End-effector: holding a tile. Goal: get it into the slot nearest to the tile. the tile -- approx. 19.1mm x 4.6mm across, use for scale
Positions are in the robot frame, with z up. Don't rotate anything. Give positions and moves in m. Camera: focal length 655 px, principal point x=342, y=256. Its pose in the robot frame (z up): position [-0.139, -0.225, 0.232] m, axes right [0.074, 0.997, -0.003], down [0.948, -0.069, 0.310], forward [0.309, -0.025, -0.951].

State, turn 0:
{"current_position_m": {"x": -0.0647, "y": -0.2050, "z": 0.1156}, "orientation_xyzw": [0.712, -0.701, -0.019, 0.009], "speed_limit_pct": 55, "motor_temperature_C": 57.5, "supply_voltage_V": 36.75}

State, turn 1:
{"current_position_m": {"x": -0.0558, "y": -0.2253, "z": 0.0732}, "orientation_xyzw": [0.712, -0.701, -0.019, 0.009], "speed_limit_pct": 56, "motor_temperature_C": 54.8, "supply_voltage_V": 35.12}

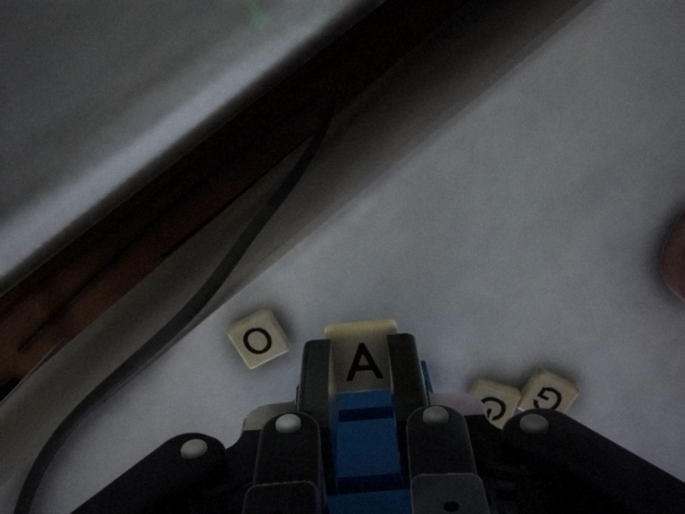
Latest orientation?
[0.712, -0.701, -0.019, 0.009]
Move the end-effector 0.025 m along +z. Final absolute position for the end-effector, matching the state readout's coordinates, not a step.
{"x": -0.0558, "y": -0.2253, "z": 0.0982}
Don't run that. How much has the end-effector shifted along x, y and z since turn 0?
{"x": 0.0089, "y": -0.0203, "z": -0.0424}
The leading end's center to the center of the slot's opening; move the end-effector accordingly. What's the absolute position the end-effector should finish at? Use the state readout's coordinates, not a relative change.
{"x": -0.0222, "y": -0.2249, "z": 0.0693}
